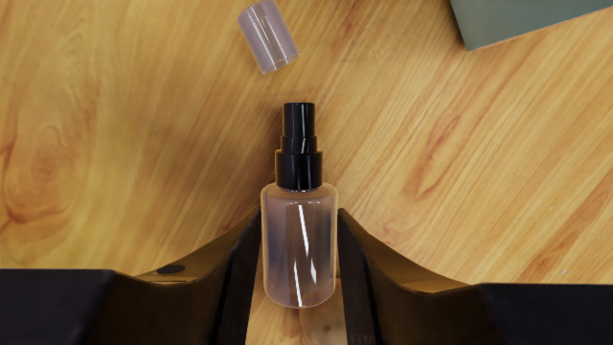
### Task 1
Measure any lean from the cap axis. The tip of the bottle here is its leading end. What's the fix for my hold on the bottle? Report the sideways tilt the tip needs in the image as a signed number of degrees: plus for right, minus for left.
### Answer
-26°

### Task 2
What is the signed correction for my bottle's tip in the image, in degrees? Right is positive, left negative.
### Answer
-26°
